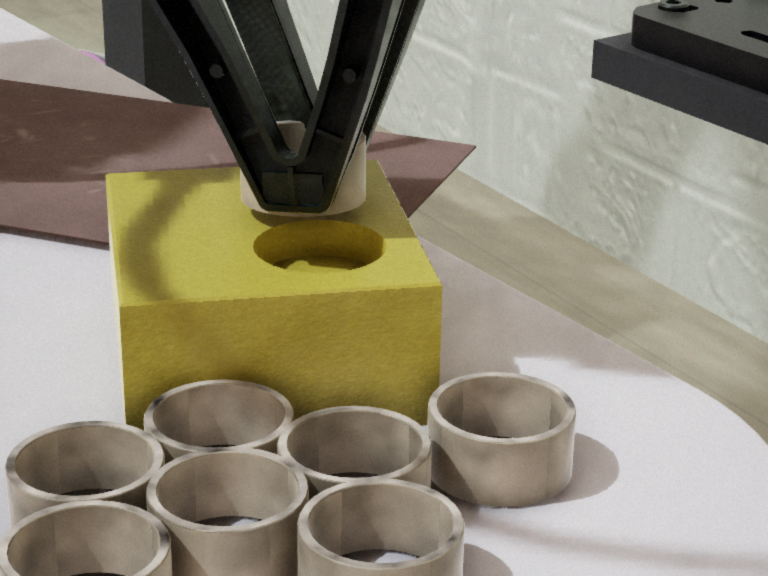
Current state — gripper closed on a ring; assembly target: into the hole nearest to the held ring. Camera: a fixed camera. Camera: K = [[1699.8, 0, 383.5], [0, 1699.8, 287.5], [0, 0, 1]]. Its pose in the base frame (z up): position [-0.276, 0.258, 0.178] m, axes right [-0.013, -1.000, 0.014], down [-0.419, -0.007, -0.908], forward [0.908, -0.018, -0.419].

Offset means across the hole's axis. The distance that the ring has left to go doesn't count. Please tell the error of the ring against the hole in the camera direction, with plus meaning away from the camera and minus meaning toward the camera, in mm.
+17.9 mm
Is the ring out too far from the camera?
Yes
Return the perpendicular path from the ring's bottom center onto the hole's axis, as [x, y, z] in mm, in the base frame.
[-17.8, -3.8, 0.0]
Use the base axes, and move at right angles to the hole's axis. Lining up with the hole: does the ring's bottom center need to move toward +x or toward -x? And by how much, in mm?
17.8 mm -x
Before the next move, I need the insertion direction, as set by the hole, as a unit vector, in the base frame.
[0.00, 0.00, -1.00]
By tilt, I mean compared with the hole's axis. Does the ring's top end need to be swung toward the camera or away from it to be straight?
The top end needs to be swung toward the camera.
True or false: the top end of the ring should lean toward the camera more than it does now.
True
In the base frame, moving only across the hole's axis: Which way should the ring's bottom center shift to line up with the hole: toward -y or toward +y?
-y
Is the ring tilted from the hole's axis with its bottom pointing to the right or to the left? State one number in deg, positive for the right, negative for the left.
0
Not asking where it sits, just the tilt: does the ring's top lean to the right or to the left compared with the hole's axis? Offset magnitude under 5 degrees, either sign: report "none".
none
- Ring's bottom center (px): x=303, y=197
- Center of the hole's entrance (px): x=319, y=245
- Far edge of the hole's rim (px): x=319, y=219
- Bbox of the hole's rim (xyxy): [253, 219, 386, 272]
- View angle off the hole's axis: 67 degrees
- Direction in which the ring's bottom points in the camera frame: [-0.01, 0.94, 0.35]
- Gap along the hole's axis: 2.9 mm
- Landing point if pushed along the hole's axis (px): x=303, y=210
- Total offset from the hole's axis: 18.2 mm
